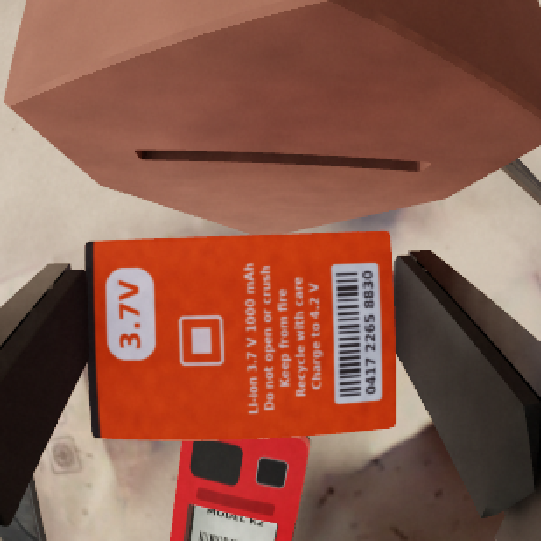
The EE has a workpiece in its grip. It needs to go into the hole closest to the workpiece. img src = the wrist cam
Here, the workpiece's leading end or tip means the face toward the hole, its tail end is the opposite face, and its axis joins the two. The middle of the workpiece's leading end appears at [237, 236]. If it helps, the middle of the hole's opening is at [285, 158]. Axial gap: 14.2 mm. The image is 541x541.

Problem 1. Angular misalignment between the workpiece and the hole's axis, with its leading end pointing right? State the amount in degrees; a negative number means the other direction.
-4.1
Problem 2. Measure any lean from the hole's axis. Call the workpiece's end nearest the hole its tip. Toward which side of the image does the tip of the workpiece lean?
Left
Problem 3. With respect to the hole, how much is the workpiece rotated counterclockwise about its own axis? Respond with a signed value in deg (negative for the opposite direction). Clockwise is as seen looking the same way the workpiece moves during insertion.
-1.0
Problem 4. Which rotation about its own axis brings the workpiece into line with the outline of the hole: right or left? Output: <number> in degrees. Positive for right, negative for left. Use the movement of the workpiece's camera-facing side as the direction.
-1.0
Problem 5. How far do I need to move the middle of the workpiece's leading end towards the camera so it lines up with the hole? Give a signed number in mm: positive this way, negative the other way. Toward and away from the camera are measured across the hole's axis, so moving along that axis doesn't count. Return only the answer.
-1.2
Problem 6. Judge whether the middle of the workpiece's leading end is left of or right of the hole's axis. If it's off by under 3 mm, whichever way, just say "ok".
left
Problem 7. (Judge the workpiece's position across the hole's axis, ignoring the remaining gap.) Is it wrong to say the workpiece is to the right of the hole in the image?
Yes
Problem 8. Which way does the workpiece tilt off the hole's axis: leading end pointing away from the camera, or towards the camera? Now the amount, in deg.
1.0 degrees towards
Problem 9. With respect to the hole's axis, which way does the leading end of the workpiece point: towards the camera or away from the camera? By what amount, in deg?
1.0 degrees towards
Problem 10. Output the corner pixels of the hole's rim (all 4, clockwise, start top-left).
[133, 149], [433, 162], [421, 171], [140, 160]
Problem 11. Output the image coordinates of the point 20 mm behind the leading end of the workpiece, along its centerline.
[241, 356]
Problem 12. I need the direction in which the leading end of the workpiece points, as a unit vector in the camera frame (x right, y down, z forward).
[-0.03, -0.99, 0.12]
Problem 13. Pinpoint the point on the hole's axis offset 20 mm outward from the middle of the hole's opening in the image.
[282, 273]
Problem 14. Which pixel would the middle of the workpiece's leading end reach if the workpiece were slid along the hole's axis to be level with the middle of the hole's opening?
[240, 155]
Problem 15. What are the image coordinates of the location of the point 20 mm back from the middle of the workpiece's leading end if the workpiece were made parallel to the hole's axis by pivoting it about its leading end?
[233, 356]
